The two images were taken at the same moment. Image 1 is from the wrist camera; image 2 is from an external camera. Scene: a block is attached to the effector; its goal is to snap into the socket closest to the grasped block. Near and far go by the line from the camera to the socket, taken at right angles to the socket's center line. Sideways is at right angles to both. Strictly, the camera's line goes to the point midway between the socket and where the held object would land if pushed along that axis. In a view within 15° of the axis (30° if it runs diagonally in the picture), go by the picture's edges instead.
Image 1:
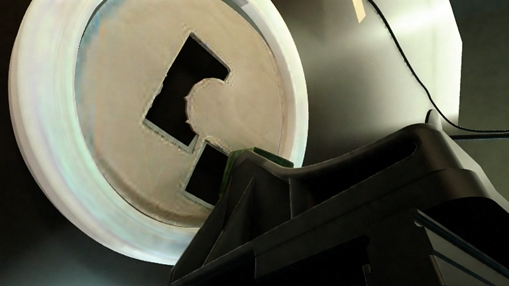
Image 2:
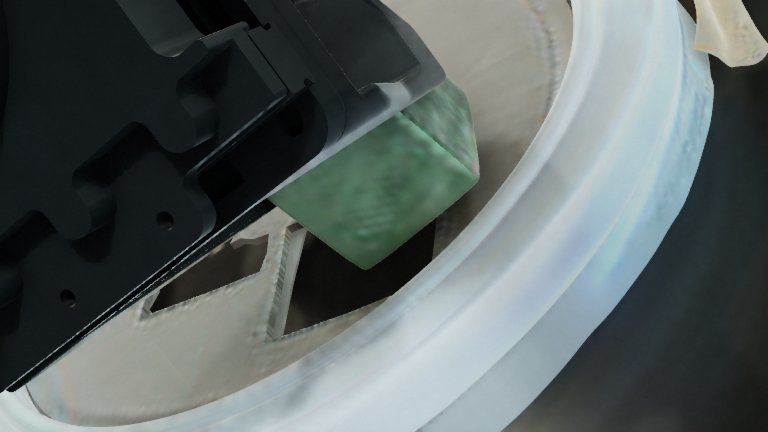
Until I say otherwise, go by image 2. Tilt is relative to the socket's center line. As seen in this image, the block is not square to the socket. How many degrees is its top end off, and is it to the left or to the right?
13 degrees, to the left
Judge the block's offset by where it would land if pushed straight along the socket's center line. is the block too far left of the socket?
no
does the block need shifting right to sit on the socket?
no
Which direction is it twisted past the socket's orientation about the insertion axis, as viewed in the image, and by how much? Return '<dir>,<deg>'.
counterclockwise,7
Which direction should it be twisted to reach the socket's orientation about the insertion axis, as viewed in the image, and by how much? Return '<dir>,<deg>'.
clockwise,7
